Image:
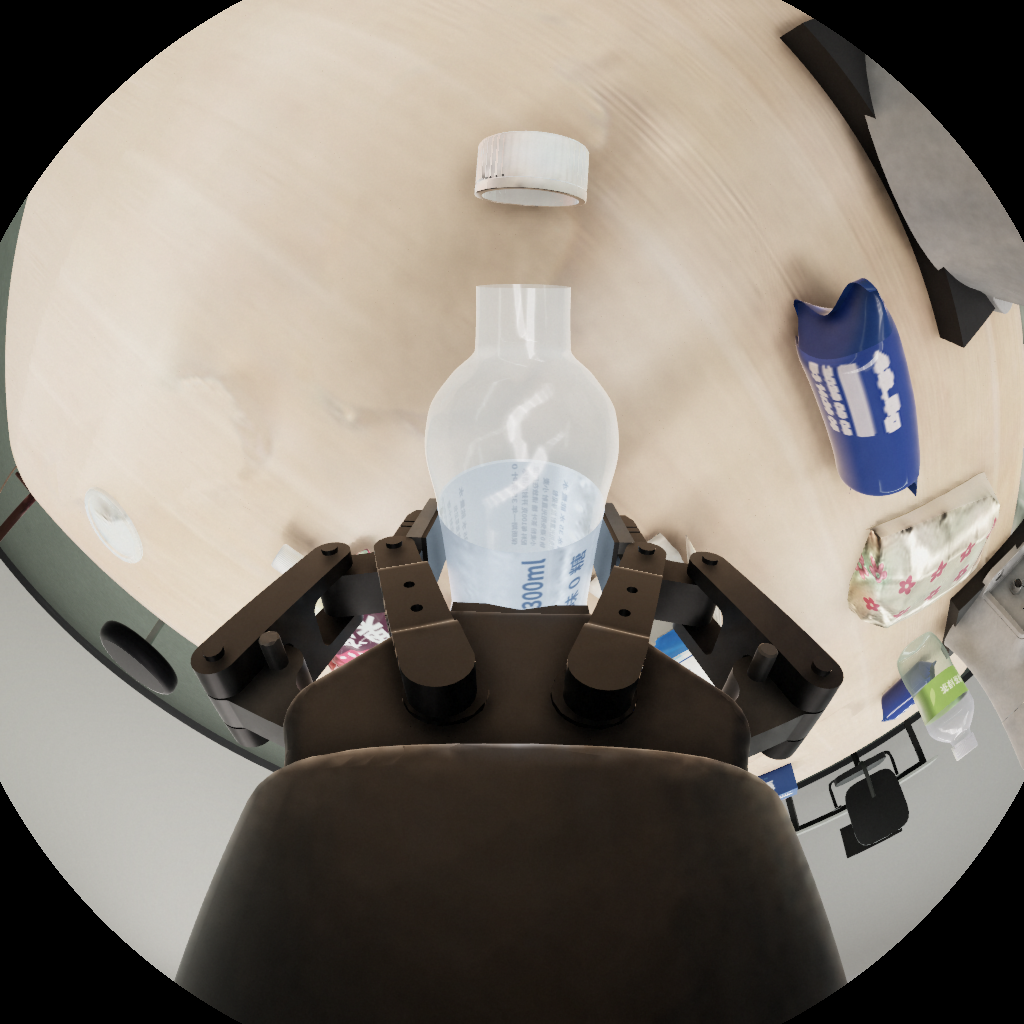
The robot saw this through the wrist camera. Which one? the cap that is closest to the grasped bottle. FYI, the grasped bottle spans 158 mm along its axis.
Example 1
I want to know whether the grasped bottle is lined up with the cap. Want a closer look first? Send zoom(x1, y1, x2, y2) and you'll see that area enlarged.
zoom(320, 110, 770, 560)
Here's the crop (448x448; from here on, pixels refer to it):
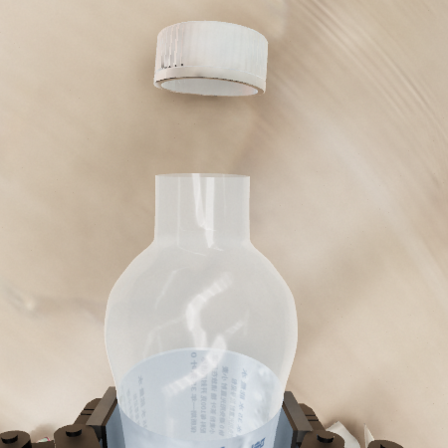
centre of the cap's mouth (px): (209, 87)
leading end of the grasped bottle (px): (202, 174)
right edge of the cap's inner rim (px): (257, 92)
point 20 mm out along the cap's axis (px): (205, 151)
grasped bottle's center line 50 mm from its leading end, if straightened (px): (191, 336)
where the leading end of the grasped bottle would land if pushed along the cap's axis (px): (209, 82)

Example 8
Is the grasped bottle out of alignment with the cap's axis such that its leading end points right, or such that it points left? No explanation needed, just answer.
left

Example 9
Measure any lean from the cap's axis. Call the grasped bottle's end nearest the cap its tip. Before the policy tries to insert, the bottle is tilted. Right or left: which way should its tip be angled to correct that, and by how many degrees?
Right, 3 degrees

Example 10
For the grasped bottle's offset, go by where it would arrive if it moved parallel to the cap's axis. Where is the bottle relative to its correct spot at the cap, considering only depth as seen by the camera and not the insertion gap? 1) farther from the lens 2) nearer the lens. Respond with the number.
2

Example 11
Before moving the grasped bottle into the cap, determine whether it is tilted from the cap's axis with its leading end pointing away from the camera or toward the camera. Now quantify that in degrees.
0 deg
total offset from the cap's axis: 8.9 mm
